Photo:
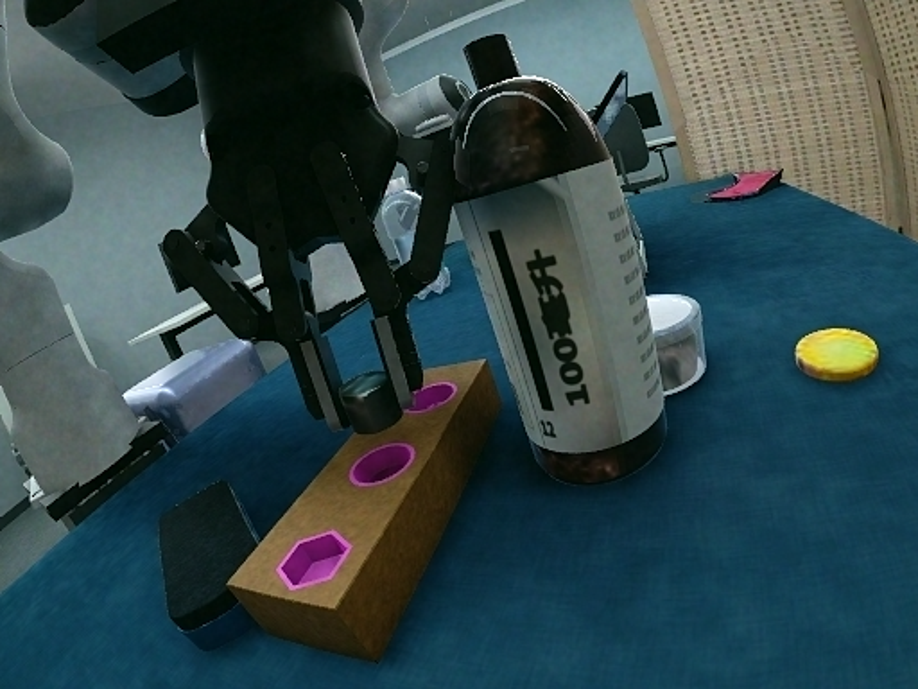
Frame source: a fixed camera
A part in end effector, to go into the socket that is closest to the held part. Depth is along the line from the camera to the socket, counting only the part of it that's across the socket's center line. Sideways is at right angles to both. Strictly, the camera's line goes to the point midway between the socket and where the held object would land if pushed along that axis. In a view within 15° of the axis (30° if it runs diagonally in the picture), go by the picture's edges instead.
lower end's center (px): (377, 420)
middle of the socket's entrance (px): (381, 463)
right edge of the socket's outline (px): (409, 450)
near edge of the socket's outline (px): (387, 477)
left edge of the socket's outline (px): (353, 476)
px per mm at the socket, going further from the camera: 1.1
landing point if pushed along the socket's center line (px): (397, 461)

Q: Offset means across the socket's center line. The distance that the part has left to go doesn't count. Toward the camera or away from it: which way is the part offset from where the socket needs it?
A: Toward

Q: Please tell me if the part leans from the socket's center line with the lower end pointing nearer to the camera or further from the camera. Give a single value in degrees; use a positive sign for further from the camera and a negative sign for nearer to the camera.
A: 2.0
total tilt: 3.4°
